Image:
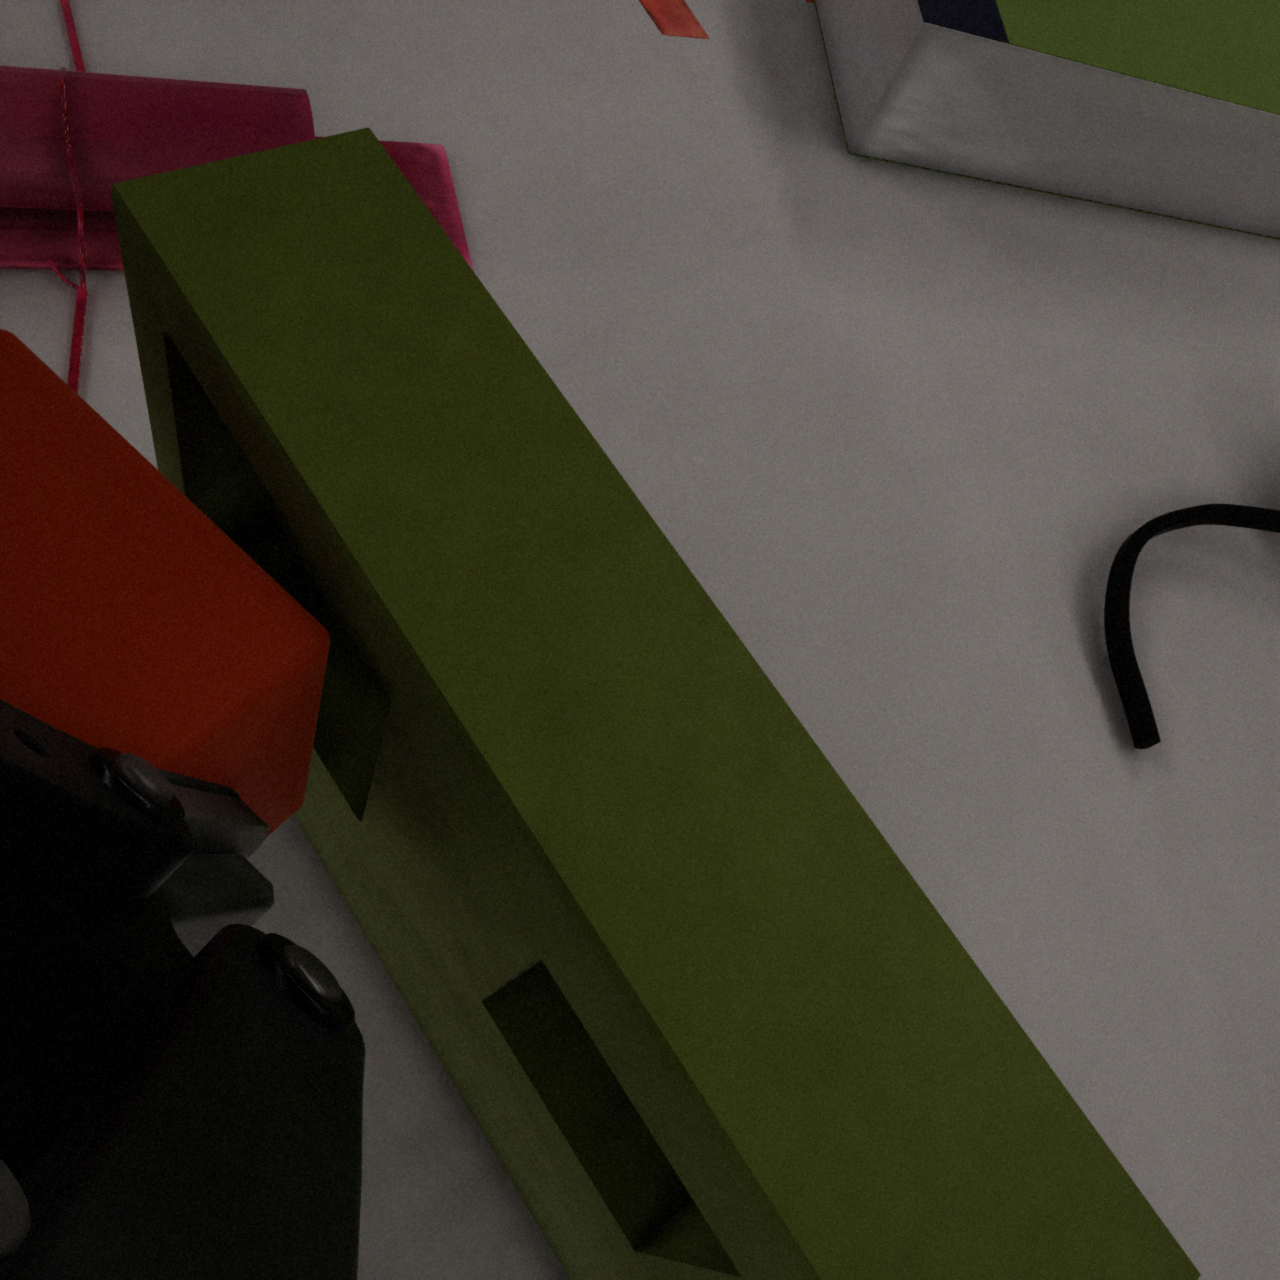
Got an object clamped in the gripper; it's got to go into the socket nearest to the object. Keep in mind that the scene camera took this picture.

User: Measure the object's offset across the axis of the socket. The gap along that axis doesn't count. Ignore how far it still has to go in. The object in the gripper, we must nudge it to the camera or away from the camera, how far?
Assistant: Away from the camera, 1.9 mm.
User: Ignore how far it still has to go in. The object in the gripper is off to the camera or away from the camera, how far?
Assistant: To the camera, 1.9 mm.
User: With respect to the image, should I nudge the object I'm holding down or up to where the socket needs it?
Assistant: down
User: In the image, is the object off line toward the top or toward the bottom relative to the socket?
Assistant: Toward the top
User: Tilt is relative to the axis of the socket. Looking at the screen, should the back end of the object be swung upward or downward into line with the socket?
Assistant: upward
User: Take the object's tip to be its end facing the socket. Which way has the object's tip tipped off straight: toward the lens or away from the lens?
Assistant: Away from the lens, by 9°.
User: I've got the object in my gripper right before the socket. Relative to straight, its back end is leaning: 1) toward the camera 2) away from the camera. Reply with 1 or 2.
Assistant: 1
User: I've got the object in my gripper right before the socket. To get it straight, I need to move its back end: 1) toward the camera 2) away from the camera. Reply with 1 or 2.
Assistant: 2
